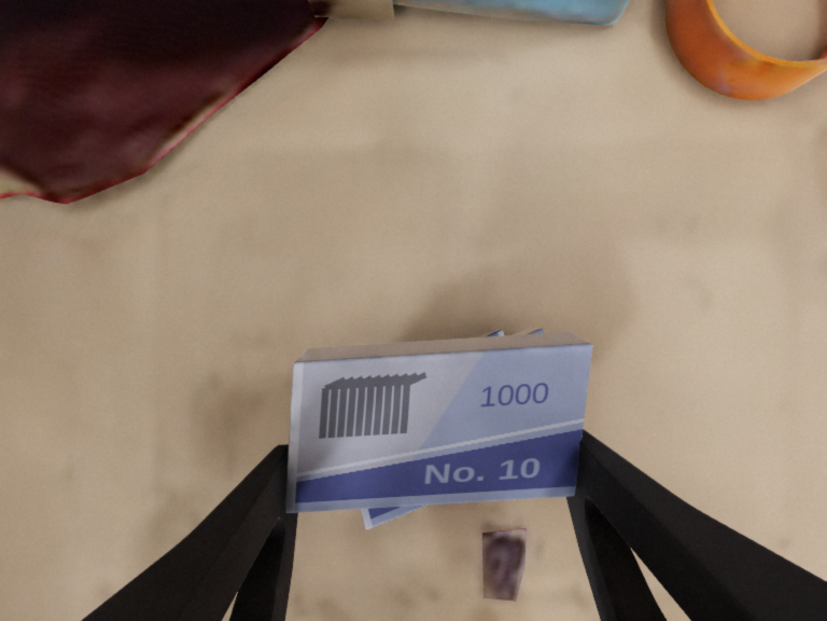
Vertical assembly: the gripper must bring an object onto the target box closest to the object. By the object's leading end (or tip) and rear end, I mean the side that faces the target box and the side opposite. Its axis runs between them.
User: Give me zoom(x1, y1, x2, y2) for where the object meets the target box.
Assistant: zoom(260, 151, 730, 621)
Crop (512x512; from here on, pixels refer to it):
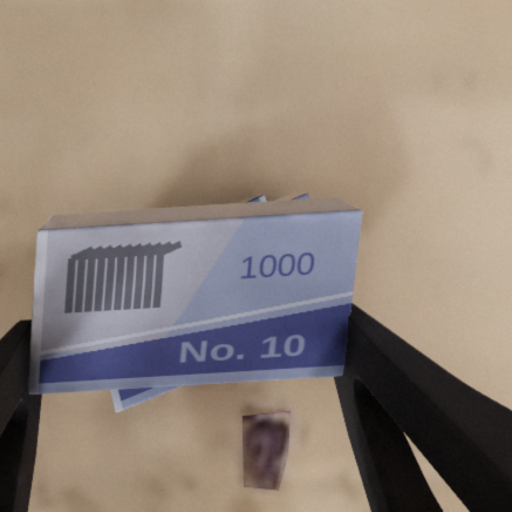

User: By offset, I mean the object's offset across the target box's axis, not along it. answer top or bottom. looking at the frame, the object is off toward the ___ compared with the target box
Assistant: top

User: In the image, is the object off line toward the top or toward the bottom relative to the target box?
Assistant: Toward the top

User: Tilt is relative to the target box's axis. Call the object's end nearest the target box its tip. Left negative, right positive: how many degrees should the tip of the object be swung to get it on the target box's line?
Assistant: 2°

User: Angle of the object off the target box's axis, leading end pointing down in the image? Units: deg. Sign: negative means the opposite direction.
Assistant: -9

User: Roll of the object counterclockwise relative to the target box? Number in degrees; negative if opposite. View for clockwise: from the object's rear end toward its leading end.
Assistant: -19
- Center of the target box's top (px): [211, 303]
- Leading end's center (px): [187, 280]
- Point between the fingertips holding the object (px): [184, 331]
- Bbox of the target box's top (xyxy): [83, 193, 341, 410]
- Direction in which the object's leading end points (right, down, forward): [-0.01, -0.14, 0.99]

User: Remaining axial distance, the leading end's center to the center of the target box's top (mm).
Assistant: Can't tell exactly when looking along the axis: roughly 10 to 24 mm. A look from the side would help.
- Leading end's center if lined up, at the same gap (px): [217, 325]
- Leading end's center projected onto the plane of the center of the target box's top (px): [186, 265]
